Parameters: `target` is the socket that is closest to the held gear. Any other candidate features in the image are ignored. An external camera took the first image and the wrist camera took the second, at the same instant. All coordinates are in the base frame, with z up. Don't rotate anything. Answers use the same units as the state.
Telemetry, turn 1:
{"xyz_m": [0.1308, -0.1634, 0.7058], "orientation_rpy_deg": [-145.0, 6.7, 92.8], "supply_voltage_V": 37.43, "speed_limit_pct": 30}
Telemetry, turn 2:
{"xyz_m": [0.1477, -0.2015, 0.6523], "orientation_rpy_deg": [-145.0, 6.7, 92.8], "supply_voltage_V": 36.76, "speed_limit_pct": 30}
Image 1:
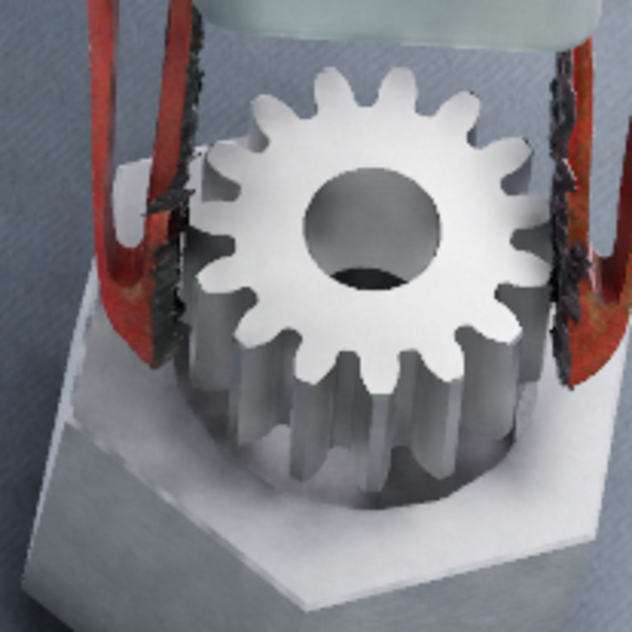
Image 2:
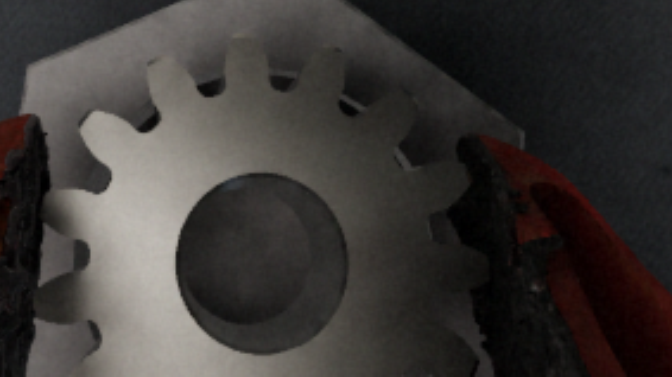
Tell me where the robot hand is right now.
[0.1477, -0.2015, 0.6523]
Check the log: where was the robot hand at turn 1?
[0.1308, -0.1634, 0.7058]
